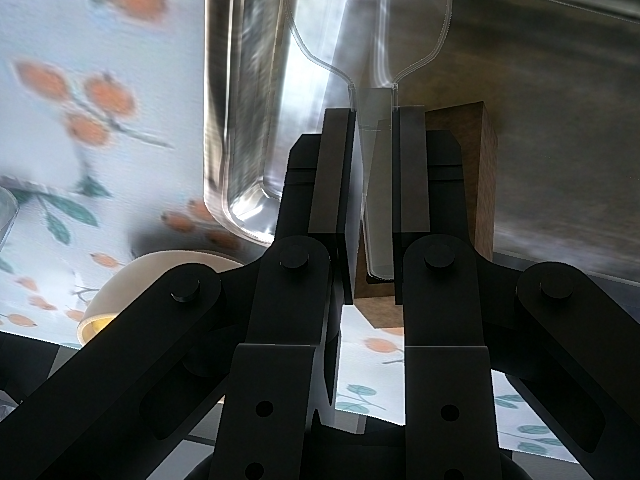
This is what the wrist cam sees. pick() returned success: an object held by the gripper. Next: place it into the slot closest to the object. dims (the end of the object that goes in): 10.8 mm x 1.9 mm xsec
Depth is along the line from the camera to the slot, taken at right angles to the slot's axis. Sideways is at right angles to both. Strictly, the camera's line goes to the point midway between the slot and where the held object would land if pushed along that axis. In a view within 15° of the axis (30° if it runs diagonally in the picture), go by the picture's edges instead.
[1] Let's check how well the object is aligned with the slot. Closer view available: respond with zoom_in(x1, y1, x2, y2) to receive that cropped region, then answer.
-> zoom_in(290, 200, 450, 360)
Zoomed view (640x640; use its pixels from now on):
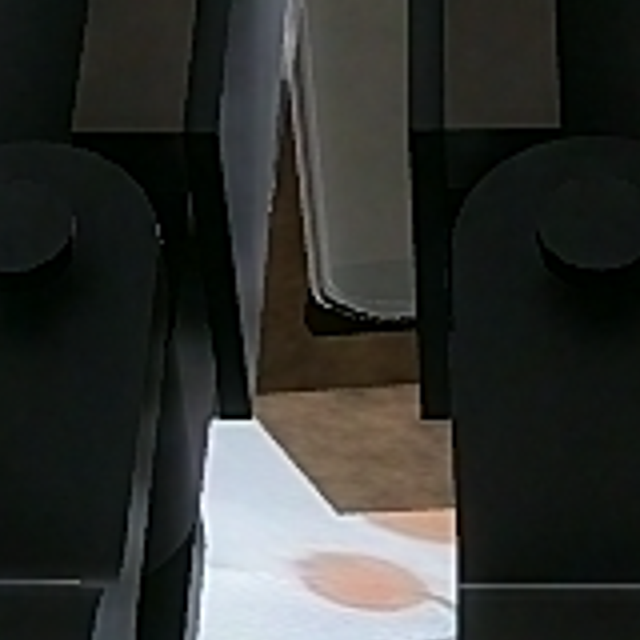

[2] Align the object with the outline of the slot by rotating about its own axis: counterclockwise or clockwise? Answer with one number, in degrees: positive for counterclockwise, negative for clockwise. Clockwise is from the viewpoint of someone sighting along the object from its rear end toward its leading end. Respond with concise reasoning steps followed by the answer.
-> Across its leading end, its midline runs from (335, 314) to (439, 317)
Matched to the slot, that would run from (335, 311) to (439, 320)
So it's rolled about 3° counterclockwise
So: -3

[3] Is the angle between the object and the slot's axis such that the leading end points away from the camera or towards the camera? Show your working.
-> Leading end at (387, 315)
30 mm back along its center line: (373, 111)
If it were straight, that would be at (227, 100)
The difference has a component of 77.1 px towards the camera
At about 11.28 px/mm, that's 77.1 / 11.28 = 6.8 mm
Its rear end leans asin(6.8 / 30) = 13° that way, so its leading end points away from the camera
So: away

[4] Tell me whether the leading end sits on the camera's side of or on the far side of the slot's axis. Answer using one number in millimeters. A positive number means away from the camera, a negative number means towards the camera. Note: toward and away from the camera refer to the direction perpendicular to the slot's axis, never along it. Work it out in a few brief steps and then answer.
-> Leading end at (387, 315), slot at (397, 294)
Gap along the axis ≈ 2.7 mm
Pushed straight in, it lands at (400, 333)
Its miss has a component of 32.6 px towards the camera
Scale that way ≈ 10.59 px/mm
Offset = 32.6 / 10.59 = 3.1 mm
So: -3.1

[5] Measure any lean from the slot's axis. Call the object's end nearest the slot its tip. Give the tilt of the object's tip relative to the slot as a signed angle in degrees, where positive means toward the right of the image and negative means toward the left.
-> -14°

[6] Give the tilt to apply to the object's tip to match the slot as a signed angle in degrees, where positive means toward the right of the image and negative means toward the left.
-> +14°
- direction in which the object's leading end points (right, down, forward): [0.11, 0.50, 0.86]
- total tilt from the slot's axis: 20°
